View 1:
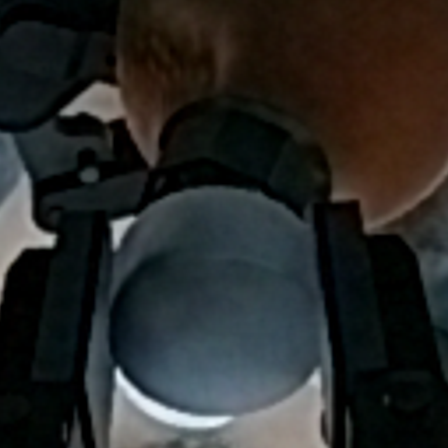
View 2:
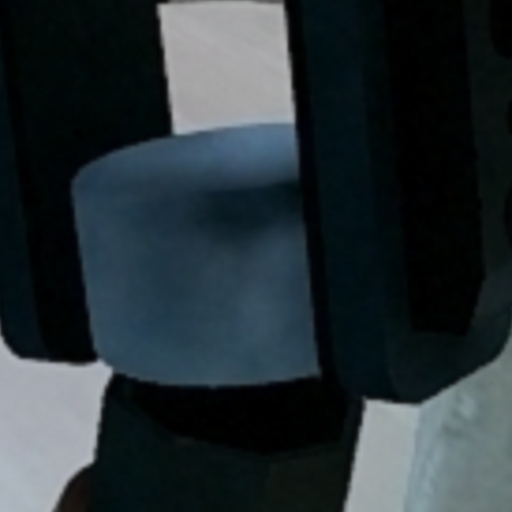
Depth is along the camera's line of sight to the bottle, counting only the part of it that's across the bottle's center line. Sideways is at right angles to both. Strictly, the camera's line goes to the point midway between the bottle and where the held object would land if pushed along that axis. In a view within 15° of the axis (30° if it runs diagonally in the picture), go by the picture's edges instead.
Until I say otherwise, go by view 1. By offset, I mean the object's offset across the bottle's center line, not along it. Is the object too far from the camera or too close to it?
Too far from the camera, by 3.4 mm.
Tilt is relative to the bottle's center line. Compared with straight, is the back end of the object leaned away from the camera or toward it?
Toward the camera
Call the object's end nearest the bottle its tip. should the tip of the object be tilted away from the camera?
no
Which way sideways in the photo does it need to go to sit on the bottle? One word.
left
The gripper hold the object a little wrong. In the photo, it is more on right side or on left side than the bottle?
Right side
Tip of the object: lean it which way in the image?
Right
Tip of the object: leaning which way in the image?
Left
